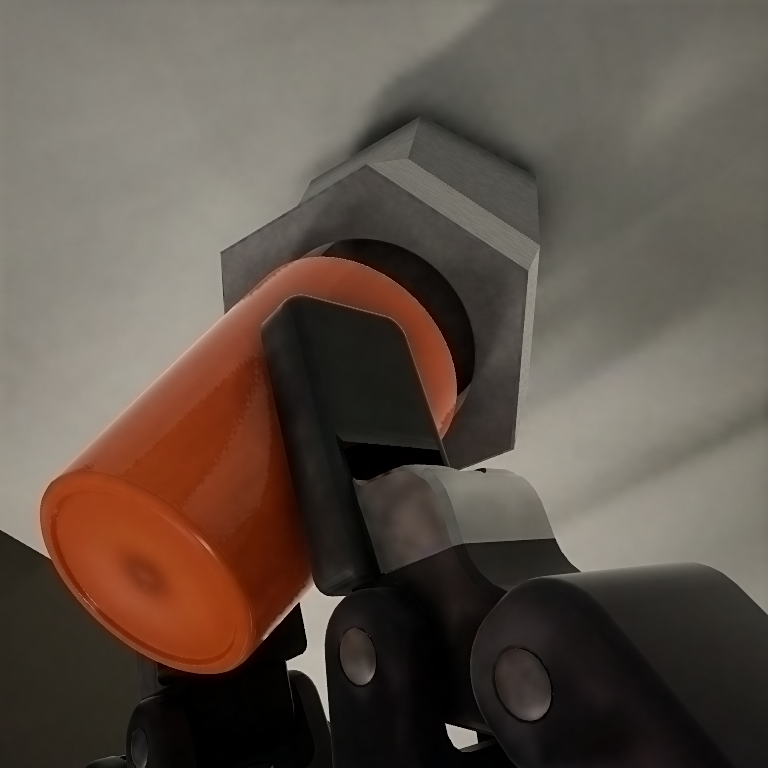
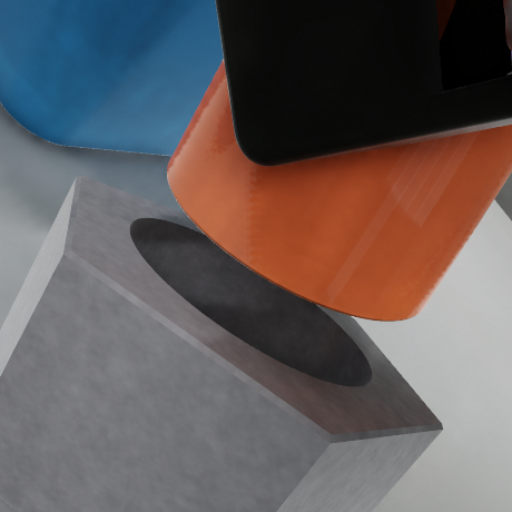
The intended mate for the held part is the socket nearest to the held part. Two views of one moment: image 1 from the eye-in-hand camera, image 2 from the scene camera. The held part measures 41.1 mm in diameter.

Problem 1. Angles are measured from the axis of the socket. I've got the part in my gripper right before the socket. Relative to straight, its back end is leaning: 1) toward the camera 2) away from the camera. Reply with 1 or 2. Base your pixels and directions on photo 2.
1
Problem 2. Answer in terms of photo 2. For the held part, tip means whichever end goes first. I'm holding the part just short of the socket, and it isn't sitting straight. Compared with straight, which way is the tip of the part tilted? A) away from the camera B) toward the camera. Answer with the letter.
A
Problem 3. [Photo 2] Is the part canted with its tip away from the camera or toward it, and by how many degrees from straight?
Tip away from the camera, 14.0°
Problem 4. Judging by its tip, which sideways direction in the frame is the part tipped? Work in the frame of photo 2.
Right
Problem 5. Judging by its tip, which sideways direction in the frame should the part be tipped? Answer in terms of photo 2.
Left
